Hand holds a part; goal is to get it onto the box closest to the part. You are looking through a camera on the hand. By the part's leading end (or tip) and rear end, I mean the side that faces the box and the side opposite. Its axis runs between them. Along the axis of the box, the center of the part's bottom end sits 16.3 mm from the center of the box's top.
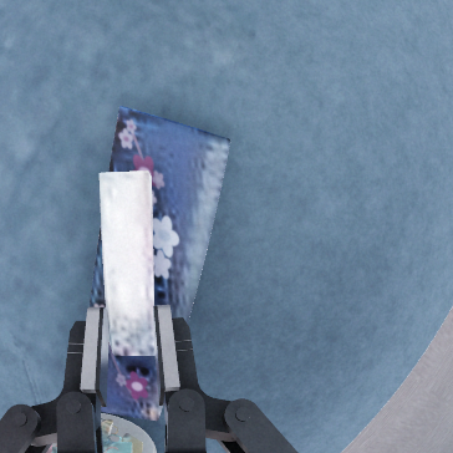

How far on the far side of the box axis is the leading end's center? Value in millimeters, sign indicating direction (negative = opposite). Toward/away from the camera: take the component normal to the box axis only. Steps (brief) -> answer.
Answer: Leading end at (128,265), box at (141,288)
Gap along the axis ≈ 16.3 mm
Pushed straight on, it lands at (129,256)
Its miss has a component of 30.9 px closer to the camera
Scale that way ≈ 1.98 px/mm
Offset = 30.9 / 1.98 = 15.6 mm
=> -15.6
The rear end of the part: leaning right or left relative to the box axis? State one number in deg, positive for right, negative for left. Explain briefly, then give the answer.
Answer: Leading end at (128,265)
10 mm back along its center line: (127,272)
If it were straight, that would be at (127,272)
The difference has a component of 0.3 px right
At about 2.52 px/mm, that's 0.3 / 2.52 = 0.1 mm
Its rear end leans asin(0.1 / 10) = 1° that way, so its leading end points left
=> 1
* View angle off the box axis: 20°
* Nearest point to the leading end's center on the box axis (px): (141,300)
